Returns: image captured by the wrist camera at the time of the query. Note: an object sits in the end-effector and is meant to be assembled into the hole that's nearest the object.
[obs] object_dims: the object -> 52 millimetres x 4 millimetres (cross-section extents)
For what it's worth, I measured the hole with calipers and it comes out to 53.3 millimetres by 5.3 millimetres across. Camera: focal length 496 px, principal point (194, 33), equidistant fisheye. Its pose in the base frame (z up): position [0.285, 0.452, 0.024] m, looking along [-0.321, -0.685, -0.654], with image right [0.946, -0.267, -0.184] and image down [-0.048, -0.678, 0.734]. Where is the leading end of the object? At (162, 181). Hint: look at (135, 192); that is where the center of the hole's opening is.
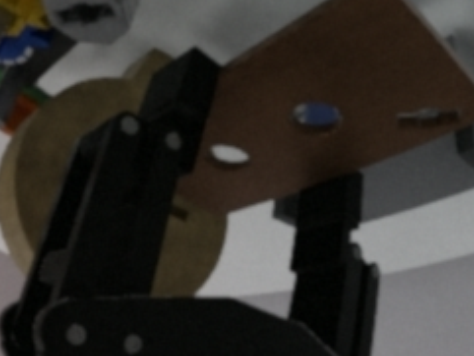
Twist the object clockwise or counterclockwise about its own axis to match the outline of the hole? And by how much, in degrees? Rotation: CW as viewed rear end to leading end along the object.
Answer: counterclockwise, 4 degrees

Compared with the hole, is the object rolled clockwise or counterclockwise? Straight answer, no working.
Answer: clockwise

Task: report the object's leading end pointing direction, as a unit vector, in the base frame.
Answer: [-0.82, -0.58, 0.03]

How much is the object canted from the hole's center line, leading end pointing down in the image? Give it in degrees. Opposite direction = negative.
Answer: 1

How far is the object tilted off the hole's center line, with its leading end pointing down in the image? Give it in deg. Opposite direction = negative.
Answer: 1

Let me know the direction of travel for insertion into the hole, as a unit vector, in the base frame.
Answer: [-0.81, -0.58, 0.00]

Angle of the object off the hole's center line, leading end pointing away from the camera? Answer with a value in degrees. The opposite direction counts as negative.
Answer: -1

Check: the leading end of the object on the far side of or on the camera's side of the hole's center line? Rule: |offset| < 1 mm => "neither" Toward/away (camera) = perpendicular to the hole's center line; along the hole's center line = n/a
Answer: camera's side

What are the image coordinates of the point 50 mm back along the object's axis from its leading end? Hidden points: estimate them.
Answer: (270, 135)

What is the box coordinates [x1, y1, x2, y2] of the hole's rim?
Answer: [75, 157, 188, 222]

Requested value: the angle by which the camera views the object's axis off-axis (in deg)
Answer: 39 degrees

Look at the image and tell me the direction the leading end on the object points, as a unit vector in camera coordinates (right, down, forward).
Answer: [-0.62, 0.45, 0.64]

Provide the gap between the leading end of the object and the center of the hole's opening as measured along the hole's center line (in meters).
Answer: 0.029 m

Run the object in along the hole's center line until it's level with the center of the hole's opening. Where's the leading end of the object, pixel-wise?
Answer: (119, 197)

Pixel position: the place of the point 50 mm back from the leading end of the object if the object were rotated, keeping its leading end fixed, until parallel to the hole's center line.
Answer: (269, 139)

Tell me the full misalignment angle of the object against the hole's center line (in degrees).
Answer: 2 degrees
